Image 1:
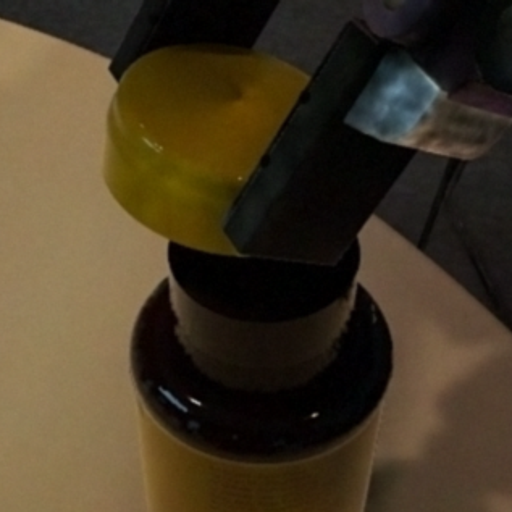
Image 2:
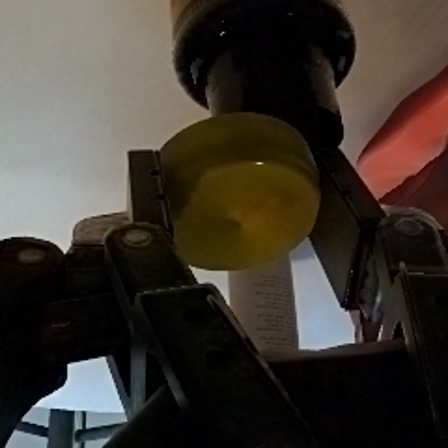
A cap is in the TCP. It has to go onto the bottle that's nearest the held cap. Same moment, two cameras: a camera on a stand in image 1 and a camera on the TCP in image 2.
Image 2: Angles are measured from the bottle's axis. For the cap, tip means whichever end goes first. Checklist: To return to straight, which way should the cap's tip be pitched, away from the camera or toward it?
The tip should be pitched 13° toward the camera.
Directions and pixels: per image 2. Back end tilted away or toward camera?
toward
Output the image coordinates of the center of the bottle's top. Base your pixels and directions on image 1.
(263, 249)
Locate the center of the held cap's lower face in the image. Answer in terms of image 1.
(215, 175)
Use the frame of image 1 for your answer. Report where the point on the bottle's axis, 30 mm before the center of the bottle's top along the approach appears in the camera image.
(267, 108)
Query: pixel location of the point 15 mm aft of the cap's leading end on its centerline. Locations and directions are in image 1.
(236, 103)
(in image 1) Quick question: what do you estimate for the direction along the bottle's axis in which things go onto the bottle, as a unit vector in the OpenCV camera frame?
[0.07, 0.65, 0.76]
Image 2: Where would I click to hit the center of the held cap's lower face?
(230, 176)
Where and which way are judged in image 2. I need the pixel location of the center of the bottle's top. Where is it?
(279, 142)
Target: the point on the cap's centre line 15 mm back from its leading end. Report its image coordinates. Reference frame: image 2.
(240, 223)
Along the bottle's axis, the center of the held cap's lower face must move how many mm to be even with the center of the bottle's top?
7.9 mm
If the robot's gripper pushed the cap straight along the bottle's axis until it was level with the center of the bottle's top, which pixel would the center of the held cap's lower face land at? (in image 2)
(228, 148)
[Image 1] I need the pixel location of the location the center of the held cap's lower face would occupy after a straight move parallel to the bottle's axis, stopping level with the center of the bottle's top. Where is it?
(216, 209)
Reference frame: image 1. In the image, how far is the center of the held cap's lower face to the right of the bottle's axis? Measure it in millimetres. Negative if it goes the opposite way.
-8.2
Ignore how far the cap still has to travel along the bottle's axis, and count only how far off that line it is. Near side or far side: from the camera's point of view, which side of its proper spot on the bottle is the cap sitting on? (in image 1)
Far side
